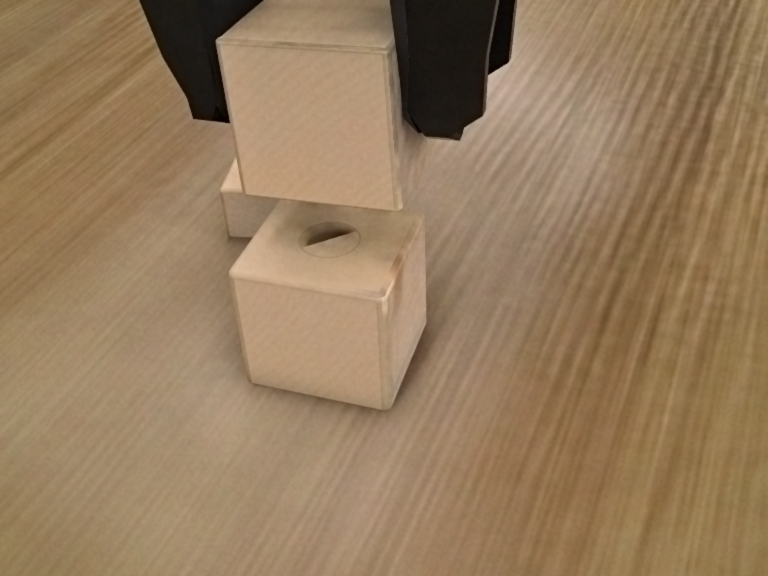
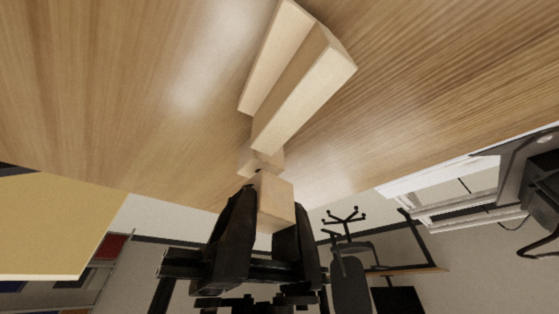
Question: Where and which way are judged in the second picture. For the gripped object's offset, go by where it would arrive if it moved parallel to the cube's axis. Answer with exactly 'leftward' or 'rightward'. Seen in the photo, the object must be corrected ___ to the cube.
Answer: leftward
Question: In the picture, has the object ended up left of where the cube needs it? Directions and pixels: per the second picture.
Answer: No
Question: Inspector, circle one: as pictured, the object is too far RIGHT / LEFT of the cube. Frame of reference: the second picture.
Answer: Right
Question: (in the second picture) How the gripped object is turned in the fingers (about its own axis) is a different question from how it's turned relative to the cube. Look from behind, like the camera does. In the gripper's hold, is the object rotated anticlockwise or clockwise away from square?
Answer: It's rotated clockwise by 2 degrees.
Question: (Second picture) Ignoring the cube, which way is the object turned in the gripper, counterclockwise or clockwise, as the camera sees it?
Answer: It's turned clockwise in the gripper.
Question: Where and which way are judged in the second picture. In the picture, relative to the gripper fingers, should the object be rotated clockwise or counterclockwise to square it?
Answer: It should be rotated counterclockwise.
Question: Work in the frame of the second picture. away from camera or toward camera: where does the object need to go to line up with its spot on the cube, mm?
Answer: away from camera, 3 mm
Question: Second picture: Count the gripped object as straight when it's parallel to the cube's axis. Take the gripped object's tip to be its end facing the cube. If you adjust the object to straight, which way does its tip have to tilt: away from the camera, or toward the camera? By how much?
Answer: Toward the camera, 3 degrees
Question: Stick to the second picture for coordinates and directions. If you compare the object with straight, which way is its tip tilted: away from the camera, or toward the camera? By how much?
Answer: Away from the camera, 3 degrees
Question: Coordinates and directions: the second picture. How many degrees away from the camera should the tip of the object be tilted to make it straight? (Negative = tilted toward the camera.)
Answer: -3°
